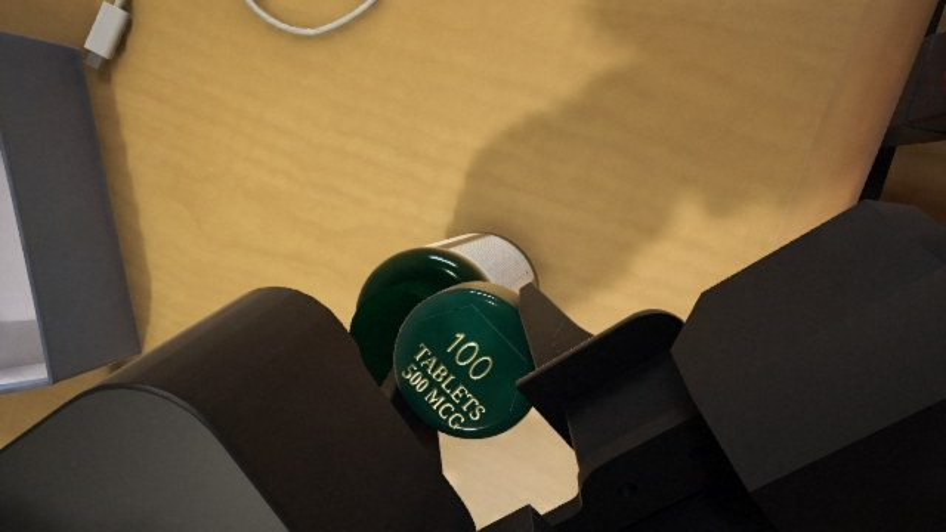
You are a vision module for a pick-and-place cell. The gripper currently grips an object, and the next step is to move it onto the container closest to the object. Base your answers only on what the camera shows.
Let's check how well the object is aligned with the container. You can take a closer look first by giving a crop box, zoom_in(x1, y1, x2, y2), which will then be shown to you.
zoom_in(300, 122, 710, 532)
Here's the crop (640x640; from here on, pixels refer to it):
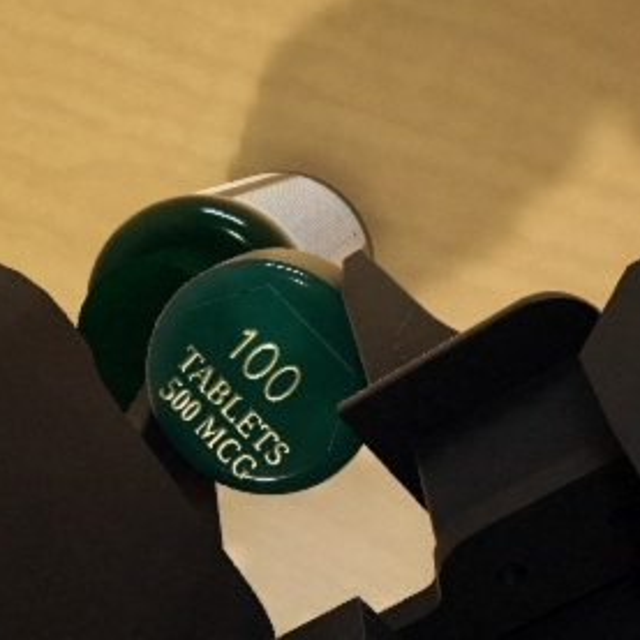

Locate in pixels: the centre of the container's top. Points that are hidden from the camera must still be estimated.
(151, 341)

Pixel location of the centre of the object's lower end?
(282, 356)

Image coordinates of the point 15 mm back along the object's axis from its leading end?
(261, 377)

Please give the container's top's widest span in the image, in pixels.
163 px

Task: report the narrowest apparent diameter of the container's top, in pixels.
149 px

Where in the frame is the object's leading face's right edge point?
(392, 363)

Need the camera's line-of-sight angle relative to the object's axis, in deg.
19°

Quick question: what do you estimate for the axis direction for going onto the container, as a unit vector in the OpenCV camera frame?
[0.26, -0.12, 0.96]

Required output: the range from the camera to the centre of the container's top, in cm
21.2 cm

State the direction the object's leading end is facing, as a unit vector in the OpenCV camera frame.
[0.24, -0.11, 0.96]

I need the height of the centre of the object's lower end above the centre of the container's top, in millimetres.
5 mm

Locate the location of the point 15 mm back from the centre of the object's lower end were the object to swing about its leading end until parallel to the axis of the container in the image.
(260, 377)

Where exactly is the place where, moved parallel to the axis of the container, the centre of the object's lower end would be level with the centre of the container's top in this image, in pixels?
(288, 350)

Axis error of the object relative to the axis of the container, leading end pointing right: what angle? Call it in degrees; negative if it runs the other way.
-1

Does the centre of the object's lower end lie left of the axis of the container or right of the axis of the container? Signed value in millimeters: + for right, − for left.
+27

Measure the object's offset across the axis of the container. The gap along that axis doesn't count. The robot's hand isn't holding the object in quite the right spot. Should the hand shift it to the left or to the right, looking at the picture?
It should shift it to the left.
